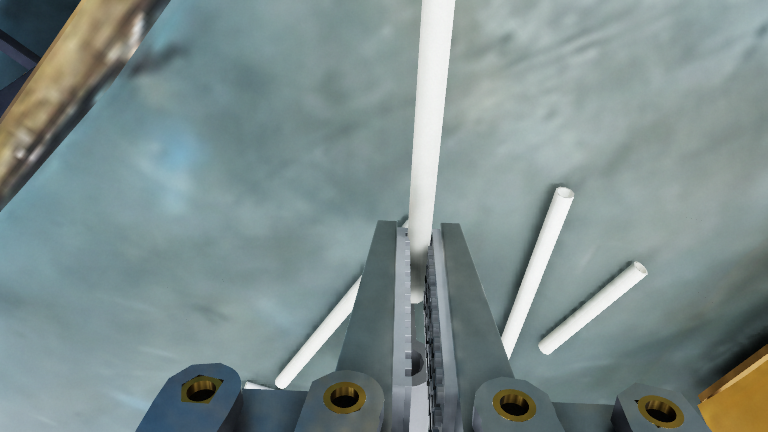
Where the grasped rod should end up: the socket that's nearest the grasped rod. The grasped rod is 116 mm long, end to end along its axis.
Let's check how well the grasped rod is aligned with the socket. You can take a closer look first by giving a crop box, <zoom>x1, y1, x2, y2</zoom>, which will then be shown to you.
<zoom>250, 180, 500, 430</zoom>
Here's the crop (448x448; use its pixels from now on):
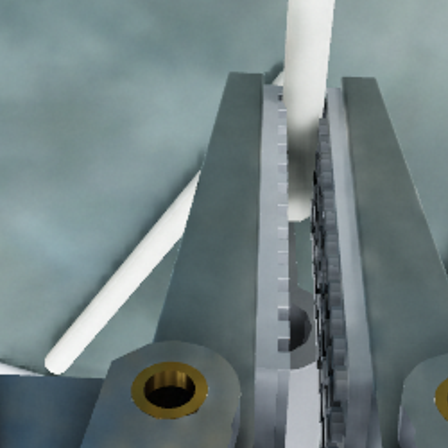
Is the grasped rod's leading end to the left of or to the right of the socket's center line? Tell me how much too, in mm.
0 mm
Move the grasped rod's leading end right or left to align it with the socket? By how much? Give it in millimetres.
0 mm
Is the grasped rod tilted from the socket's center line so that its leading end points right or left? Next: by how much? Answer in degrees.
0.0°
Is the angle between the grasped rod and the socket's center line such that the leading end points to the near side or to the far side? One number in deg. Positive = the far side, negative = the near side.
3.7
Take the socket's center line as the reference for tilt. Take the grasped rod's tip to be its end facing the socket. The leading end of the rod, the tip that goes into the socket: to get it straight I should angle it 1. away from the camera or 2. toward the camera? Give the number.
2
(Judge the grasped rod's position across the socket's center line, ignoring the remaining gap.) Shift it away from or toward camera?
Away
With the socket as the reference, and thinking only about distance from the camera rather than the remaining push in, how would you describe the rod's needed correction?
Further from the camera
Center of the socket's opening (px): [282, 325]
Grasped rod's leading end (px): [294, 206]
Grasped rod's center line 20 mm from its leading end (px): [302, 110]
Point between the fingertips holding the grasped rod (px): [298, 161]
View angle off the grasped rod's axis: 38.4°
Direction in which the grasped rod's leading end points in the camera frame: [-0.02, 0.72, 0.69]
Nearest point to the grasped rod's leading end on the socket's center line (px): [293, 189]
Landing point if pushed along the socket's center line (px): [283, 342]
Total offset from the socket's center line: 3 mm
